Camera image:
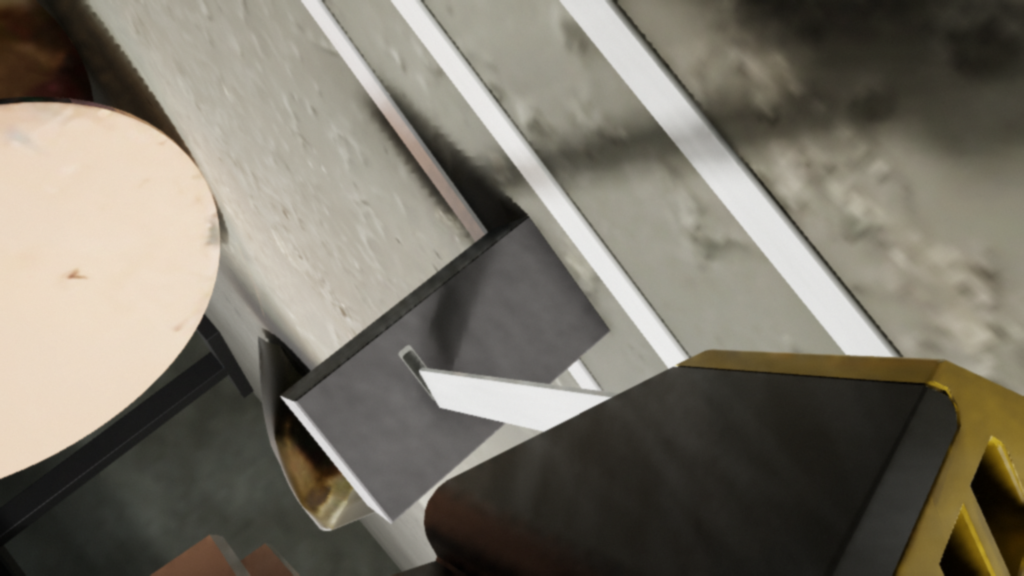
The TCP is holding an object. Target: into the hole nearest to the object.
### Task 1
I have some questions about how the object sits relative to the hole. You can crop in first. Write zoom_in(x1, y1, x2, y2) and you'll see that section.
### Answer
zoom_in(370, 310, 500, 440)
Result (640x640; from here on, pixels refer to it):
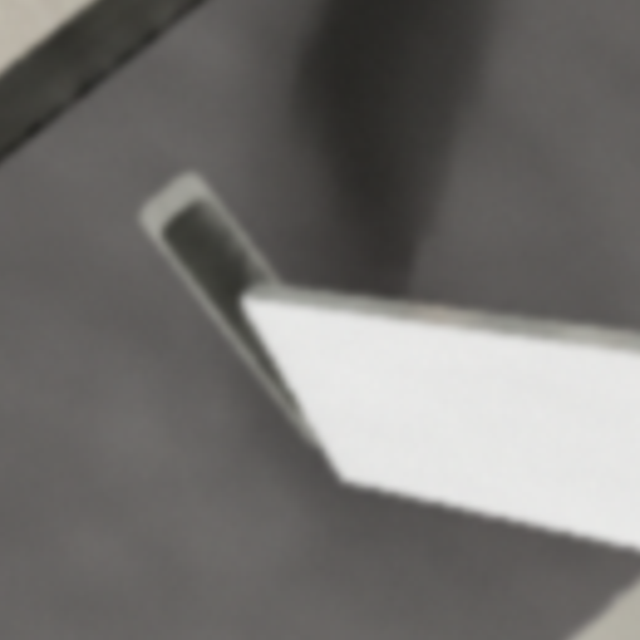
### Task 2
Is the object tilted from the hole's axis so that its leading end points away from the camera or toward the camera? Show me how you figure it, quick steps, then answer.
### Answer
Leading end at [303, 382]
30 mm back along its center line: [488, 416]
If it were straight, that would be at [444, 403]
The difference has a component of 45.9 px away from the camera
At about 16.35 px/mm, that's 45.9 / 16.35 = 2.8 mm
Its rear end leans asin(2.8 / 30) = 5° that way, so its leading end points toward the camera
Final answer: toward
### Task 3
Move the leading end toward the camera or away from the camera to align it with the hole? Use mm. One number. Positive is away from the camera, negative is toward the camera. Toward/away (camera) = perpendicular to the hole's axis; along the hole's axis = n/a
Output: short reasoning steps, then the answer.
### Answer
Leading end at [303, 382], hole at [254, 309]
Gap along the axis ≈ 4.2 mm
Pushed straight in, it lands at [285, 379]
Its miss has a component of 39.7 px away from the camera
Scale that way ≈ 14.85 px/mm
Offset = 39.7 / 14.85 = 2.7 mm
Final answer: -2.7
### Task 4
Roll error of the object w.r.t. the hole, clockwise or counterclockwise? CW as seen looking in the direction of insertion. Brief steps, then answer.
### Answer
Across its leading end, its midline runs from [249, 288] to [355, 475]
Matched to the hole, that would run from [239, 296] to [365, 467]
So it's rolled about 7° clockwise
Final answer: clockwise
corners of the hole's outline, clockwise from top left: [155, 230], [203, 191], [352, 387], [305, 427]
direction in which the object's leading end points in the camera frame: [-0.44, 0.03, 0.90]
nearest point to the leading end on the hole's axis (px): [272, 311]
